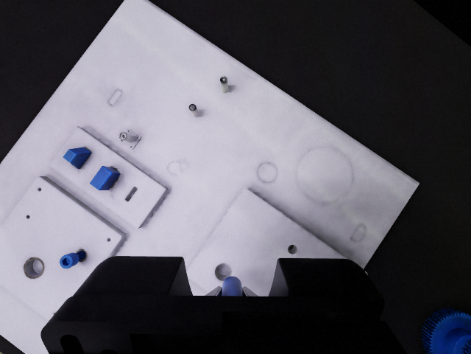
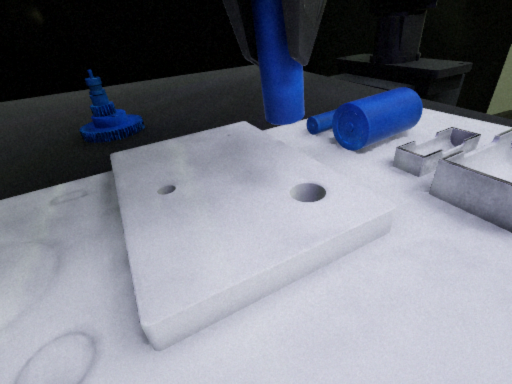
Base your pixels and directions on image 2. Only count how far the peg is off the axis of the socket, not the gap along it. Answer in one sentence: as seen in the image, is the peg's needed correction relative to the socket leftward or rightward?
Its needed correction is rightward.
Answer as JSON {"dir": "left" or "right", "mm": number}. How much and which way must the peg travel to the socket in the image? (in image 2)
{"dir": "right", "mm": 10}
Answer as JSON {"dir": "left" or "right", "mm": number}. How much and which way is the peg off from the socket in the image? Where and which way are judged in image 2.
{"dir": "left", "mm": 10}
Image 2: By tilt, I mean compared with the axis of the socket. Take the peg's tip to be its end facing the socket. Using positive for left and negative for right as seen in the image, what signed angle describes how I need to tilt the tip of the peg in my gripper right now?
2°
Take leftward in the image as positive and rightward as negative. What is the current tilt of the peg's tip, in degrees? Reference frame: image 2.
-2°
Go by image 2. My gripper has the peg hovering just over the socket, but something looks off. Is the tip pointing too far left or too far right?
Too far right.
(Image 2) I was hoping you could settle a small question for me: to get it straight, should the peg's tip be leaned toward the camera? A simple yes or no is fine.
Yes
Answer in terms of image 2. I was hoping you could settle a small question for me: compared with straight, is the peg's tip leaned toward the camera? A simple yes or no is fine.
No
